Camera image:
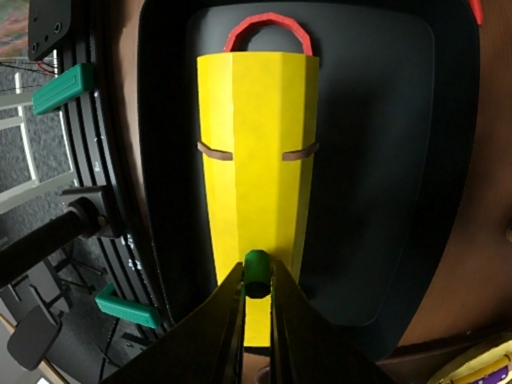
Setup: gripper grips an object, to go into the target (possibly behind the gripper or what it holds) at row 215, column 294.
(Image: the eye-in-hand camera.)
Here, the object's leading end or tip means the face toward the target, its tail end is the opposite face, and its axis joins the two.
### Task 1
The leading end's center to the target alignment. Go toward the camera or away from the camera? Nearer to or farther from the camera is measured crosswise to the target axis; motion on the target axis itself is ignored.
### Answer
toward

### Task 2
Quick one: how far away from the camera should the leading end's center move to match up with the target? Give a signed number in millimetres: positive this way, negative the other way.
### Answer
-4

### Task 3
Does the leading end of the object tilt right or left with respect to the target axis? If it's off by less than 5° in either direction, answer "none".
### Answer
left

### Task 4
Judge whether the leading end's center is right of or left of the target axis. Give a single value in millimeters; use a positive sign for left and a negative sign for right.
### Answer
15

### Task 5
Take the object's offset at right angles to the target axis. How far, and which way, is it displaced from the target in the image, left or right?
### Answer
15 mm left

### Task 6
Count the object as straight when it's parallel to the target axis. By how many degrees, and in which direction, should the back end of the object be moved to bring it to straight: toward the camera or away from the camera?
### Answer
4°, toward the camera

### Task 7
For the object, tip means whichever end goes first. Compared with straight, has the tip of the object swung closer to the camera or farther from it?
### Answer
closer

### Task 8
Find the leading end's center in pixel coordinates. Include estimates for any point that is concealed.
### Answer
[258, 229]

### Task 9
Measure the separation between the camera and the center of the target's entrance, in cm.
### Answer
13.2 cm

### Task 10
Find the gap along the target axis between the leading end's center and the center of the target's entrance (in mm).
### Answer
18 mm

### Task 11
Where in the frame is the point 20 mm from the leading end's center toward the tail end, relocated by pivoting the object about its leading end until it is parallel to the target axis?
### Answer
[247, 253]

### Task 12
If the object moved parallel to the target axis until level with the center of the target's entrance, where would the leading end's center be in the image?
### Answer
[265, 213]
